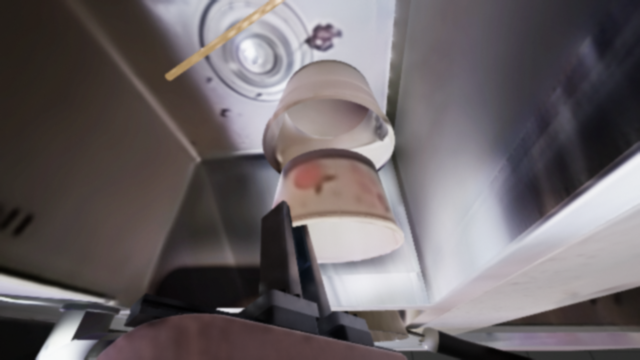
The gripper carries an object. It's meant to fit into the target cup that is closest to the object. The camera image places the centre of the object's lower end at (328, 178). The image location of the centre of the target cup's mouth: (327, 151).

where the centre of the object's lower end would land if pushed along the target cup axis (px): (328, 156)
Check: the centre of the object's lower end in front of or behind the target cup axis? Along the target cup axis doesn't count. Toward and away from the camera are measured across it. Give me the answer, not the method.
behind
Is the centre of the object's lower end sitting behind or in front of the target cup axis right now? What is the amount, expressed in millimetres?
7.9 mm behind
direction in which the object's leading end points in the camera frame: [-0.02, -0.85, 0.53]
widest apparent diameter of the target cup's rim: 125 px
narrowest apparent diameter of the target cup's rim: 88 px
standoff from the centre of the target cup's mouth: 27.8 mm
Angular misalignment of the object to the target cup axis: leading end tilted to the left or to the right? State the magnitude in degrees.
1° left
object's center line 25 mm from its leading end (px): (329, 201)
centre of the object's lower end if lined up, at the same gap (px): (328, 173)
